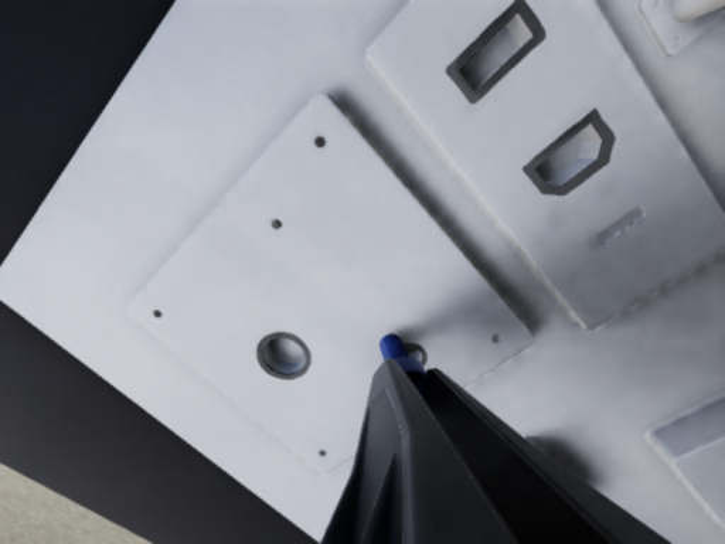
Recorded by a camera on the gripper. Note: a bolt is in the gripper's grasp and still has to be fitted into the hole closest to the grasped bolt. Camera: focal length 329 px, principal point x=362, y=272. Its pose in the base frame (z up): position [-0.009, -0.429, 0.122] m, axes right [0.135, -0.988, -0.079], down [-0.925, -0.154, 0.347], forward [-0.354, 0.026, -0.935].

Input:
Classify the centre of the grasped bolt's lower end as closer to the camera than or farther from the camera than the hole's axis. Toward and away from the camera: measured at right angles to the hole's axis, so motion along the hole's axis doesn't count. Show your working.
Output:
Leading end at x=390, y=343, hole at x=410, y=357
Gap along the axis ≈ 1.7 mm
Pushed straight in, it lands at x=390, y=340
Its miss has a component of 17.6 px closer to the camera
Scale that way ≈ 2.29 px/mm
Offset = 17.6 / 2.29 = 7.7 mm
Answer: Closer
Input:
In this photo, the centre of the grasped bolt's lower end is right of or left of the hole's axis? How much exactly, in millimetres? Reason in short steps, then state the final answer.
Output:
Leading end at x=390, y=343, hole at x=410, y=357
Gap along the axis ≈ 1.7 mm
Pushed straight in, it lands at x=390, y=340
Its miss has a component of 19.2 px left
Scale that way ≈ 2.68 px/mm
Offset = 19.2 / 2.68 = 7.2 mm
Answer: Left, 7.2 mm
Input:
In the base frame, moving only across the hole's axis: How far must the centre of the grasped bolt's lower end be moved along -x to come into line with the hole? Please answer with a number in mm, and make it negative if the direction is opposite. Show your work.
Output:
Move right ≈ 7.1 mm, along [0.22, -0.98, 0.00]
Move farther from the camera ≈ 7.7 mm, along [-0.98, -0.22, 0.00]
x: 7.1 × 0.22 + 7.7 × -0.98 = -6.0 mm
Answer: +6.0
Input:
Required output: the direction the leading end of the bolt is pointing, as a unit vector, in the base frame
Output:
[-0.10, 0.18, -0.98]
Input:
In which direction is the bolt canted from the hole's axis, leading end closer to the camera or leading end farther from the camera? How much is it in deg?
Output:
Farther, 4°
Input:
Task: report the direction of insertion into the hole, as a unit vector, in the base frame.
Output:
[0.00, 0.00, -1.00]
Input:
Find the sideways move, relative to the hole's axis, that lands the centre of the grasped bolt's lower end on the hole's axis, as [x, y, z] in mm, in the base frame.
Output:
[-5.9, -8.6, 0.0]
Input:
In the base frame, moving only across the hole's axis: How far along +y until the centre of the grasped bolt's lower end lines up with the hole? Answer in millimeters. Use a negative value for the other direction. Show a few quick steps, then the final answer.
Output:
Move right ≈ 7.1 mm, along [0.22, -0.98, 0.00]
Move farther from the camera ≈ 7.7 mm, along [-0.98, -0.22, 0.00]
y: 7.1 × -0.98 + 7.7 × -0.22 = -8.7 mm
Answer: -8.7
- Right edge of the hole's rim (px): x=422, y=357
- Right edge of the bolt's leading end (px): x=401, y=341
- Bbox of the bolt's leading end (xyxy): [379, 332, 401, 353]
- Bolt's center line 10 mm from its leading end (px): x=396, y=357
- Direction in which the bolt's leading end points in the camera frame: [-0.12, -0.27, 0.96]
